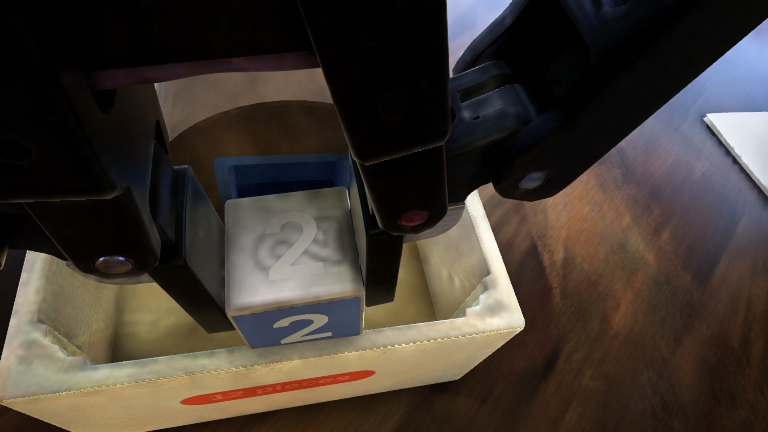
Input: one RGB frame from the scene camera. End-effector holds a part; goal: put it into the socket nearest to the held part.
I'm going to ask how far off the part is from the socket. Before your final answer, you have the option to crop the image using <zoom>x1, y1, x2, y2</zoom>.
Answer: <zoom>160, 70, 480, 390</zoom>
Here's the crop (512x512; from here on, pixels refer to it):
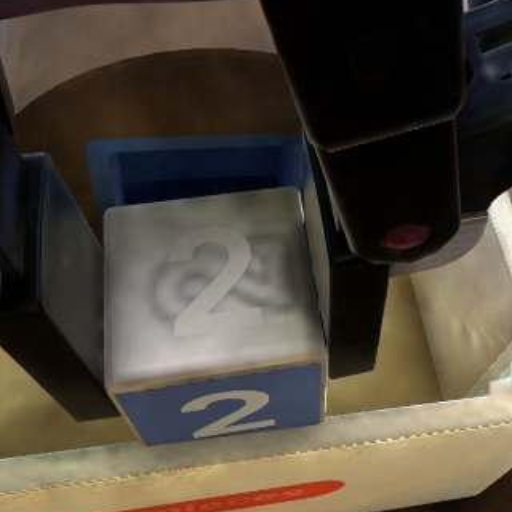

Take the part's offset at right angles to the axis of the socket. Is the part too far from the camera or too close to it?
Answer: Too close to the camera, by 2.4 mm.

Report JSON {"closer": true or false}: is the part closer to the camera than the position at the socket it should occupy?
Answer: {"closer": true}

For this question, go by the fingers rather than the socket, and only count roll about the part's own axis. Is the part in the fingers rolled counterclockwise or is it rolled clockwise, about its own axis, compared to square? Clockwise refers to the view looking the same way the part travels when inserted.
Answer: clockwise

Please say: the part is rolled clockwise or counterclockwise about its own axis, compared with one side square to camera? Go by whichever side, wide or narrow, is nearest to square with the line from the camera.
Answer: counterclockwise

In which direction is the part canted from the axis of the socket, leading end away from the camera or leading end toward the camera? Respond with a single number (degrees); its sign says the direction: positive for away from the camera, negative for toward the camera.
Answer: 1

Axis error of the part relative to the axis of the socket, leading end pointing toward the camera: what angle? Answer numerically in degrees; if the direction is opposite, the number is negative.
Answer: -1

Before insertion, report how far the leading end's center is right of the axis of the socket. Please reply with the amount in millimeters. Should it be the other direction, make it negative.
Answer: -0.3

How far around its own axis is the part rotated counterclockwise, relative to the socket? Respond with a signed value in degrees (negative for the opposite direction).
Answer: 7
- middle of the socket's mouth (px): (210, 204)
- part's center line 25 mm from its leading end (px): (226, 382)
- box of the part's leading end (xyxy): [101, 181, 300, 296]
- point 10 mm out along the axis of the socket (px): (215, 252)
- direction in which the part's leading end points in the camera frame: [-0.19, -0.83, 0.52]
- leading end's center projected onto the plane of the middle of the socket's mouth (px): (207, 197)
